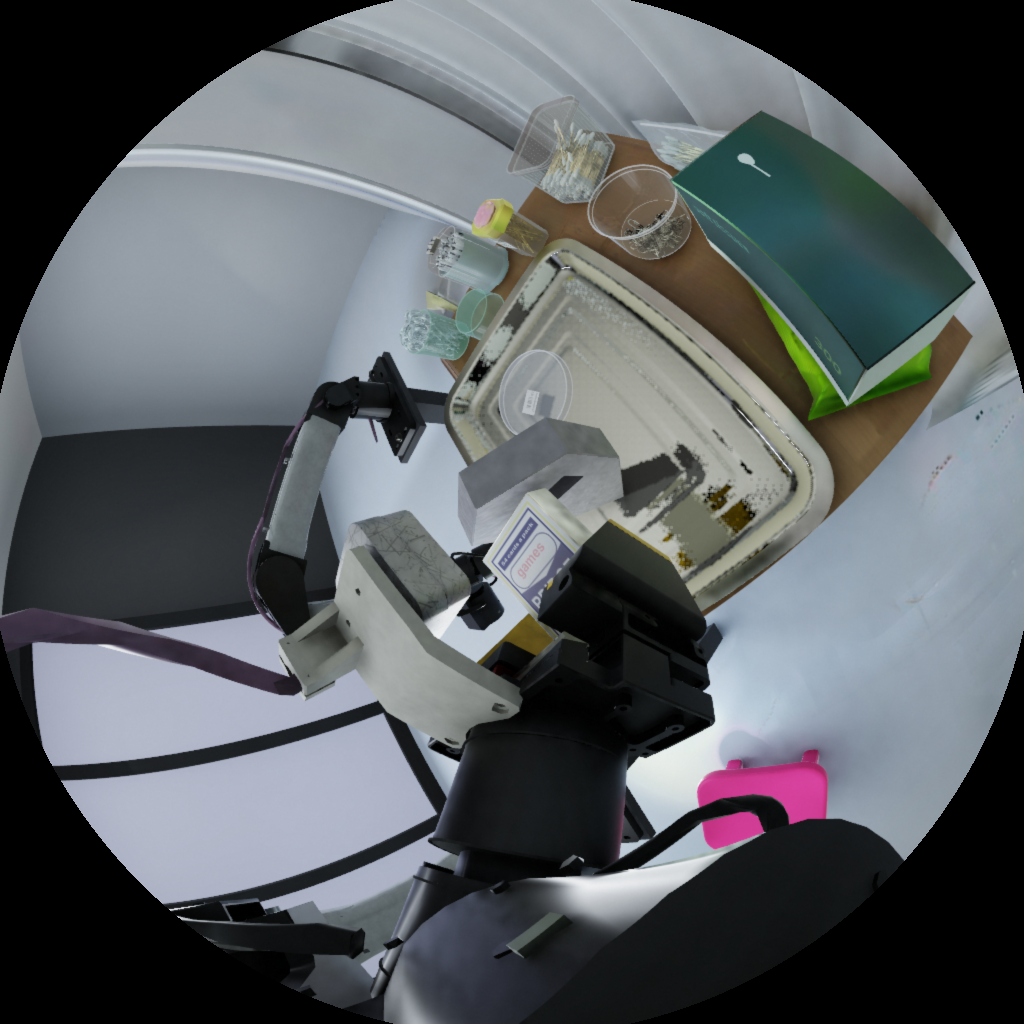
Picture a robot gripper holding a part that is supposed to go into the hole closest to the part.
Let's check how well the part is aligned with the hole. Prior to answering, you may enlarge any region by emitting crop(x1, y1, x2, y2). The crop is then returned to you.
crop(390, 410, 690, 710)
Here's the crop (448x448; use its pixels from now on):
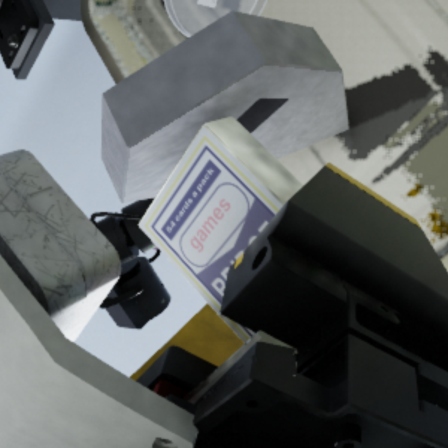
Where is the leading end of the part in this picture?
(182, 172)
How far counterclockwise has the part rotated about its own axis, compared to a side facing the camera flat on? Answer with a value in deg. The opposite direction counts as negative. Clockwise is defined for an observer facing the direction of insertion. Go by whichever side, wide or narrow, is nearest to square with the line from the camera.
35.7
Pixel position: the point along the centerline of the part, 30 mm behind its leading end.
(235, 228)
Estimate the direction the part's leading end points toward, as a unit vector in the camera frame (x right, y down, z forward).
[-0.65, -0.68, 0.34]
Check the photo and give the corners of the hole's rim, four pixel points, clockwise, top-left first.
(174, 177), (259, 98), (289, 98), (206, 172)
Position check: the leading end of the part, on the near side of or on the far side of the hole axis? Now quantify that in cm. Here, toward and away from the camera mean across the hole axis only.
Near side, 1.7 cm
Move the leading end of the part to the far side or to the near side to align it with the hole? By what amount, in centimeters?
Far side, 1.7 cm
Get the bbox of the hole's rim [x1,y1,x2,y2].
[174, 98, 289, 177]
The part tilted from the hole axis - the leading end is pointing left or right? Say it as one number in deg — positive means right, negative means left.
-15.8
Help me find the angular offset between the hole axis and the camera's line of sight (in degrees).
71.2°
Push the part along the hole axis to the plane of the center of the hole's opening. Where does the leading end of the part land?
(172, 153)
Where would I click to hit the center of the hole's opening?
(230, 139)
